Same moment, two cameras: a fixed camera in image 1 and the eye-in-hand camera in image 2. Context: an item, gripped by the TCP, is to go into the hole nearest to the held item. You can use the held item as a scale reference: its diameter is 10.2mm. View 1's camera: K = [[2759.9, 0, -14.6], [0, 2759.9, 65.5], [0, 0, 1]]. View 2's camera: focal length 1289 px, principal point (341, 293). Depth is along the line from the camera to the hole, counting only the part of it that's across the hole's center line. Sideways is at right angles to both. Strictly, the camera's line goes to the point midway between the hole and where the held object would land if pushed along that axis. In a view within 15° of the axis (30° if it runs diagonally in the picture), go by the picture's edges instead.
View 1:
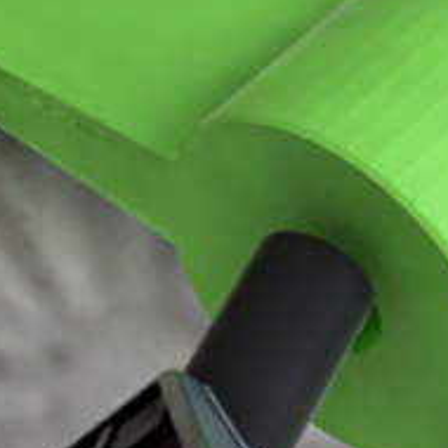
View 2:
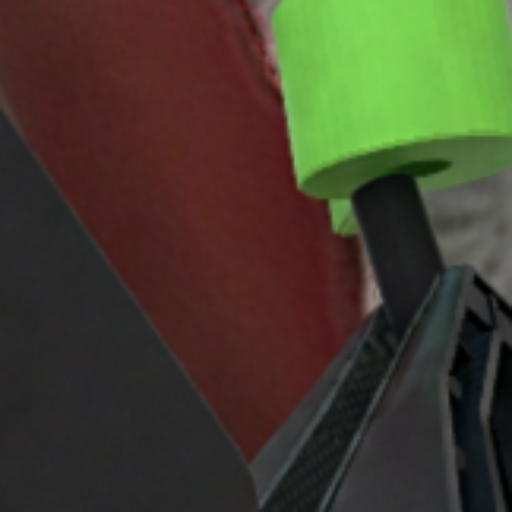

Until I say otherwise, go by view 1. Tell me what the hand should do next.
Tilt the item's rear end 14.8 degrees up in the image and 3.1 degrees away from the camera, pivoting on its leading end. Shift the item 1.9 mm down in the image and 5.3 mm away from the camera. Then guide it straight in.
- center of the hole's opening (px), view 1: (326, 298)
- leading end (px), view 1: (314, 276)
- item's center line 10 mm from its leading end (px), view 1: (260, 371)
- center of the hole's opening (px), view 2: (415, 170)
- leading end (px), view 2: (383, 191)
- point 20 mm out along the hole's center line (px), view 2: (438, 304)
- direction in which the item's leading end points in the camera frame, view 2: [-0.28, -0.89, 0.35]
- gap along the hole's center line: 2.8 mm
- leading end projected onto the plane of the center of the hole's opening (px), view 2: (380, 172)
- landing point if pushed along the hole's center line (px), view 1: (336, 256)
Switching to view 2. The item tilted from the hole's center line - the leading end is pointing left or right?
left
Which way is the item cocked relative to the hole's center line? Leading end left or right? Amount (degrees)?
left, 8.3 degrees
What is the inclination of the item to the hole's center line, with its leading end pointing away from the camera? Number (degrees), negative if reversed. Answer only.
12.7
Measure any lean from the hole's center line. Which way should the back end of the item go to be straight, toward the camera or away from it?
Away from the camera, by 12.7°.
